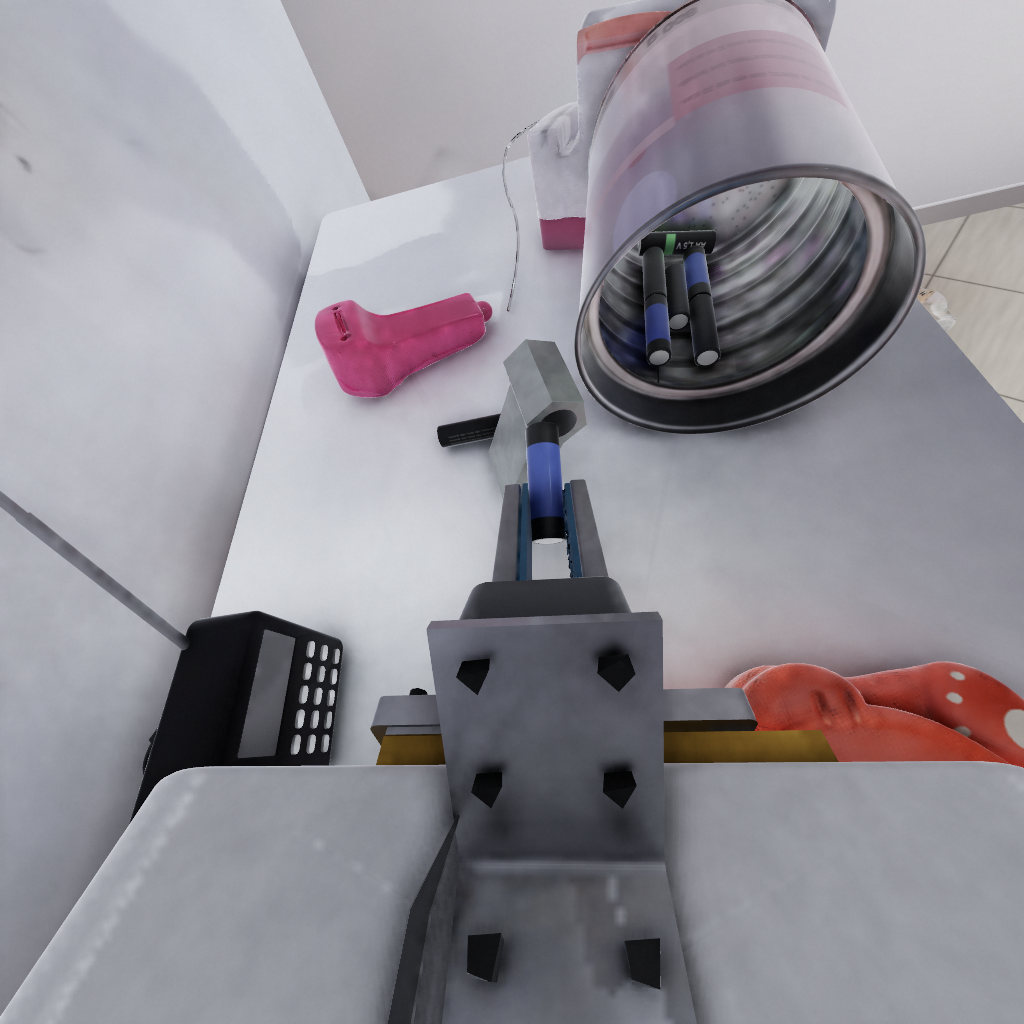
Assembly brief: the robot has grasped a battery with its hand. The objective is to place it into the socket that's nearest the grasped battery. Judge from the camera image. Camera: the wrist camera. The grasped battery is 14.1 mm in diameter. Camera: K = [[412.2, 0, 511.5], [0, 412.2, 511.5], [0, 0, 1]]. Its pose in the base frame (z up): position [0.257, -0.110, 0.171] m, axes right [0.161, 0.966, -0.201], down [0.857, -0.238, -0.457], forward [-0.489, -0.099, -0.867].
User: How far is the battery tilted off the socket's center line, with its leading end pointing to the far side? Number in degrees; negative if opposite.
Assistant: -11
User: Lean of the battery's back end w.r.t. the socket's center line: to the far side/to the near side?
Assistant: Far side
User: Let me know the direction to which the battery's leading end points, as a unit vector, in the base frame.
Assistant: [-0.96, 0.17, 0.22]
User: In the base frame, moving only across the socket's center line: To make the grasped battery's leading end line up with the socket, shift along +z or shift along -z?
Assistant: -z
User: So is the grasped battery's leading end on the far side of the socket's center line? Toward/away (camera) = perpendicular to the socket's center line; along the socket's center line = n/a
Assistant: No
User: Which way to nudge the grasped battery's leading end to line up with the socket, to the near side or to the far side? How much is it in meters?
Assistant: Far side, 0.0053 m
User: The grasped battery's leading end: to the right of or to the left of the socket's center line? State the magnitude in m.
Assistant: Left, 0.0067 m
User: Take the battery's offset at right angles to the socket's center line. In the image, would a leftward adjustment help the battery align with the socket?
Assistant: No
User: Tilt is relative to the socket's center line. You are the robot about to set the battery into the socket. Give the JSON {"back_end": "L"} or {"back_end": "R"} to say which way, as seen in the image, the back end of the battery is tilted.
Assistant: {"back_end": "L"}
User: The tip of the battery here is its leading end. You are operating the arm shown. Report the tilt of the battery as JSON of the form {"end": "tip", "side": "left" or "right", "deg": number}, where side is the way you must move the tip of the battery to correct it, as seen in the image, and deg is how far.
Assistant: {"end": "tip", "side": "left", "deg": 17}
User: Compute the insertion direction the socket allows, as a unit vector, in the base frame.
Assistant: [-1.00, -0.10, 0.00]
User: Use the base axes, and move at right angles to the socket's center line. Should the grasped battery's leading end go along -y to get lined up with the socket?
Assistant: No
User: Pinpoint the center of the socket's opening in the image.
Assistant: (557, 424)
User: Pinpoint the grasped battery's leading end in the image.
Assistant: (541, 426)
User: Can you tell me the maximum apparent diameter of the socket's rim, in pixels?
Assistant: 41 px
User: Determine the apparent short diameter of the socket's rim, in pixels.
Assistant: 25 px
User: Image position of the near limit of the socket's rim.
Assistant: (552, 412)
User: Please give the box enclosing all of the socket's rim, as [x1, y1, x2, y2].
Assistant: [538, 409, 576, 438]
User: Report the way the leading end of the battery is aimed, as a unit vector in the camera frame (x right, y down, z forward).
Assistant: [-0.04, -0.96, 0.26]
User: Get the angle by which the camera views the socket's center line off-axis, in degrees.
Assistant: 51°
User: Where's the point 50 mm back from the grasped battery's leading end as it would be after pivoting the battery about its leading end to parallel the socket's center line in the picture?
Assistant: (580, 524)
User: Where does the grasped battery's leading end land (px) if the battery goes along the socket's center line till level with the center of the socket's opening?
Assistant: (540, 423)
